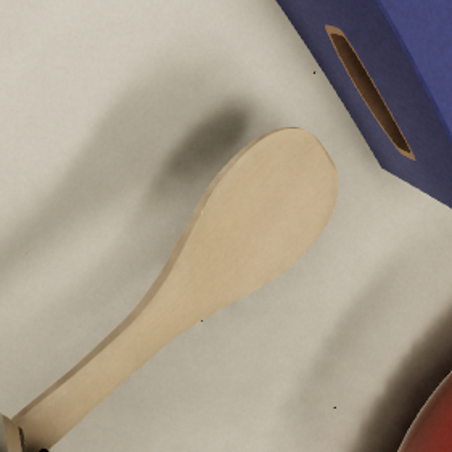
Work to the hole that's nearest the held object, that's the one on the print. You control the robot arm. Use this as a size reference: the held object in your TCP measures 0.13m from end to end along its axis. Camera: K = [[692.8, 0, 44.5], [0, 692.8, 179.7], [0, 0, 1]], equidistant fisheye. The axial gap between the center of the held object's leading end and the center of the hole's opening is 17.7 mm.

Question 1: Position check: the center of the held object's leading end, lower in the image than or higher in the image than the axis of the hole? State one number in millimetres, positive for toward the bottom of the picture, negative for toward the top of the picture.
2
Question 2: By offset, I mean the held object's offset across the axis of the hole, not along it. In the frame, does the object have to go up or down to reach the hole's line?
It has to go up in the frame.
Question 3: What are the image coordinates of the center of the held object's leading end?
[324, 149]
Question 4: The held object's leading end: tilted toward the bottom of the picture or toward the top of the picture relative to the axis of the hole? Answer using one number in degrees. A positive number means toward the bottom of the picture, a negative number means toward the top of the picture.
-4
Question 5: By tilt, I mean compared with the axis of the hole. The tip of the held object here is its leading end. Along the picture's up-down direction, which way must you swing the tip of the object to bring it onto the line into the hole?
Downward
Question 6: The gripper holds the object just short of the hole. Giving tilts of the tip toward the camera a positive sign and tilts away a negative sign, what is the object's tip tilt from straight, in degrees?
-6°
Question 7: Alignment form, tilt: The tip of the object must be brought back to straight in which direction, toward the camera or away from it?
The tip must be brought back 6° toward the camera.
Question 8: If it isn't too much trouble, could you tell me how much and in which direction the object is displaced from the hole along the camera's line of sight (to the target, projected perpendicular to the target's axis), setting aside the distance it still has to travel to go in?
4 mm toward the camera
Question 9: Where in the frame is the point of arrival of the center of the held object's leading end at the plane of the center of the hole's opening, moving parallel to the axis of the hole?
[380, 96]
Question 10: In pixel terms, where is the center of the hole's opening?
[369, 93]
